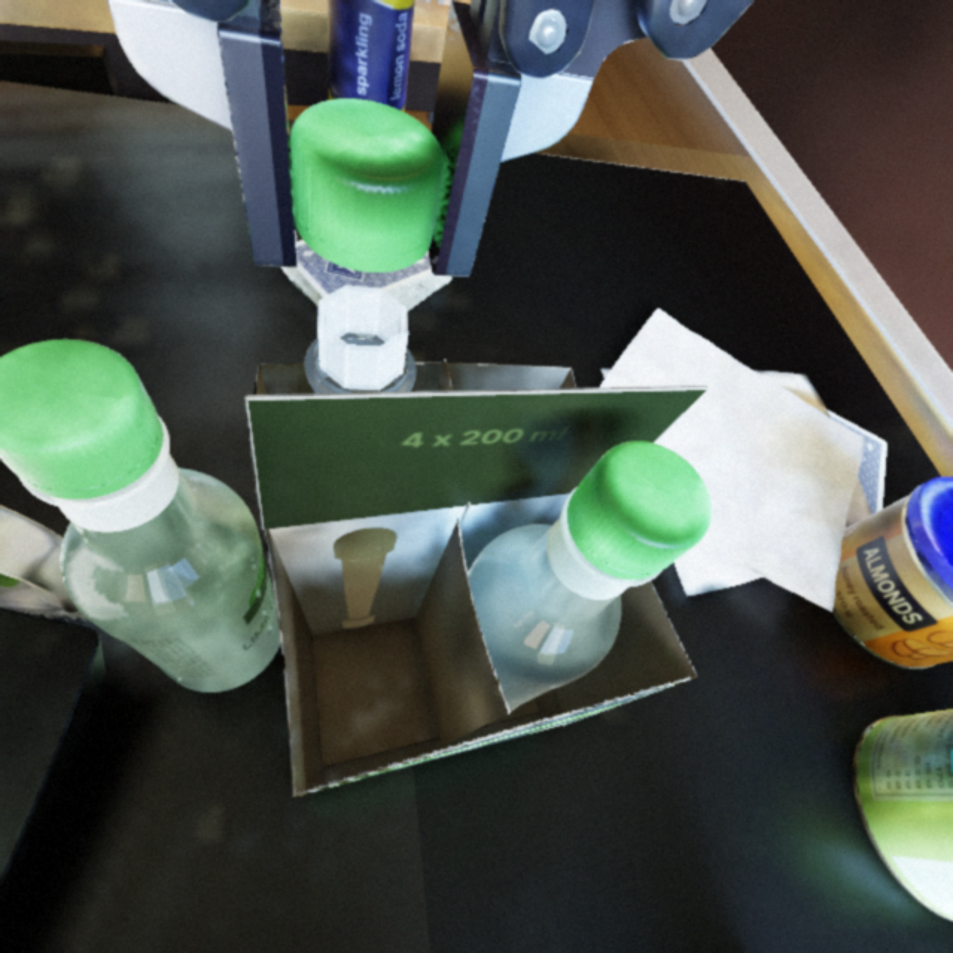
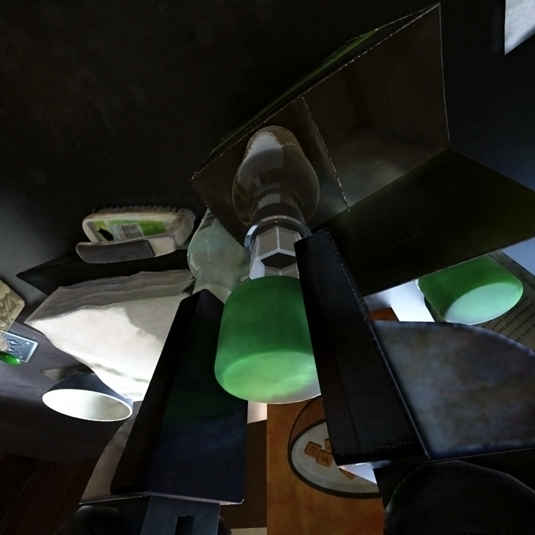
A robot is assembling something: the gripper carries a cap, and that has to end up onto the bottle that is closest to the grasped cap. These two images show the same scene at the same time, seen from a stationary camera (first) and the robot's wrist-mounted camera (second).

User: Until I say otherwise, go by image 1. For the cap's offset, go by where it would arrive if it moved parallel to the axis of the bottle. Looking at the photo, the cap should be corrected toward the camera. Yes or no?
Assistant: Yes
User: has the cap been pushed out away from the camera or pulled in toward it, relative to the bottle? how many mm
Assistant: pushed out away from the camera, 4.2 mm
